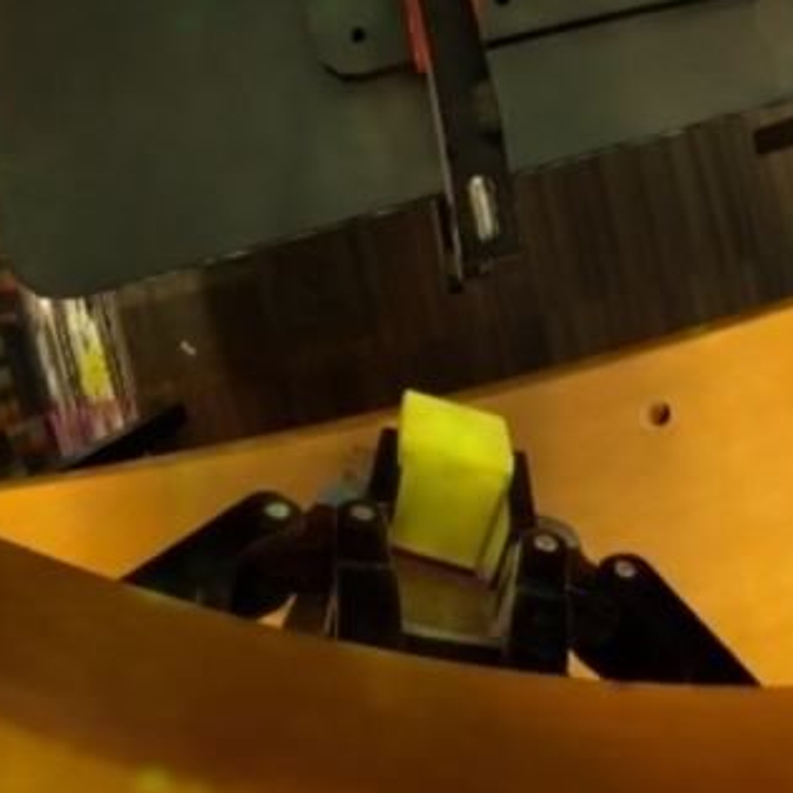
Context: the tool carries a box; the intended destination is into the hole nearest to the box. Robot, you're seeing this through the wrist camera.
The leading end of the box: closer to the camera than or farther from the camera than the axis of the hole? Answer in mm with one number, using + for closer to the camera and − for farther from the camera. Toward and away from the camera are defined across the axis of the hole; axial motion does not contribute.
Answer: 3.7
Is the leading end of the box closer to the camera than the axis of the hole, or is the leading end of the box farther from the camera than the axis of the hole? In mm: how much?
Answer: 3.7 mm closer
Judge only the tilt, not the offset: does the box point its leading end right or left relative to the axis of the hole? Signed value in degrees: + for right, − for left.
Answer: 0
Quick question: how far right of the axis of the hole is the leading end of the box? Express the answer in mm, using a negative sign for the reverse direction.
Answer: -3.5
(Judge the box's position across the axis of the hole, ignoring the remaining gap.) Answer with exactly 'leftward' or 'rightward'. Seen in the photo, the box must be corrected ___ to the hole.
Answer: rightward
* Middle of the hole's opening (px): [439, 533]
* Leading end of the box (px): [429, 525]
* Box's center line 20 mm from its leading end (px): [444, 472]
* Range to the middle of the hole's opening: 22.4 cm
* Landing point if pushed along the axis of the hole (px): [425, 538]
